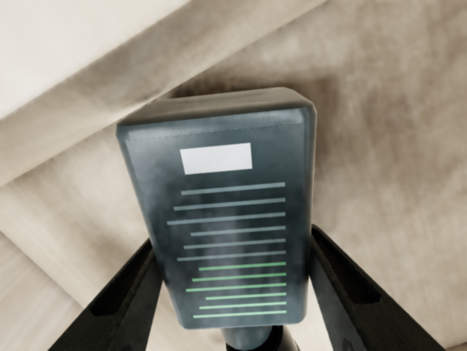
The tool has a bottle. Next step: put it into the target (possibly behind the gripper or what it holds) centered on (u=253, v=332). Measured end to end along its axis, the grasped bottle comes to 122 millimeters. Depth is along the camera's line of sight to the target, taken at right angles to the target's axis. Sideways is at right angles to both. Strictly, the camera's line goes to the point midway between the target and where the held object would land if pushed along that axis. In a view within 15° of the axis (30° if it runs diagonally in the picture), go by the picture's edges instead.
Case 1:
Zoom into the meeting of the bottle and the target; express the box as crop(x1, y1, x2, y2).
crop(30, 71, 310, 351)
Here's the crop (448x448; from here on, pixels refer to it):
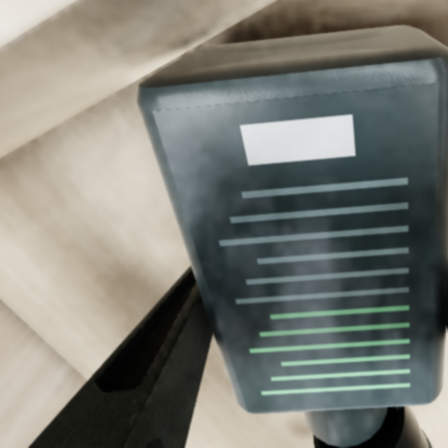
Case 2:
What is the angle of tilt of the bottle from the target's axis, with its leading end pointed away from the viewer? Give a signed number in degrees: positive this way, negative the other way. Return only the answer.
+14
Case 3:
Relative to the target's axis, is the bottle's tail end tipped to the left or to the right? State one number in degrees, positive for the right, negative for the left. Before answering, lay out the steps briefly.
Leading end at (344, 399)
50 mm back along its center line: (330, 295)
If it were straight, that would be at (272, 302)
The difference has a component of 49.1 px to the right
At about 3.4 px/mm, that's 49.1 / 3.4 = 14.4 mm
Its tail end leans asin(14.4 / 50) = 17° that way, so its leading end points to the left
=> +17
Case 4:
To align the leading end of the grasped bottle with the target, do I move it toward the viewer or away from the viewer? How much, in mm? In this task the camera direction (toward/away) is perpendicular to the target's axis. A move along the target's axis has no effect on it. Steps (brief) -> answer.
Leading end at (344, 399), target at (356, 418)
Gap along the axis ≈ 8.6 mm
Pushed straight in, it lands at (354, 414)
Its miss has a component of 4.3 px away from the viewer
Scale that way ≈ 2.41 px/mm
Offset = 4.3 / 2.41 = 1.8 mm
=> toward, 1.8 mm
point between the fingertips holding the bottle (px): (328, 266)
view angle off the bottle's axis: 33°
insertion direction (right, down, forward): [0.46, 0.81, 0.35]
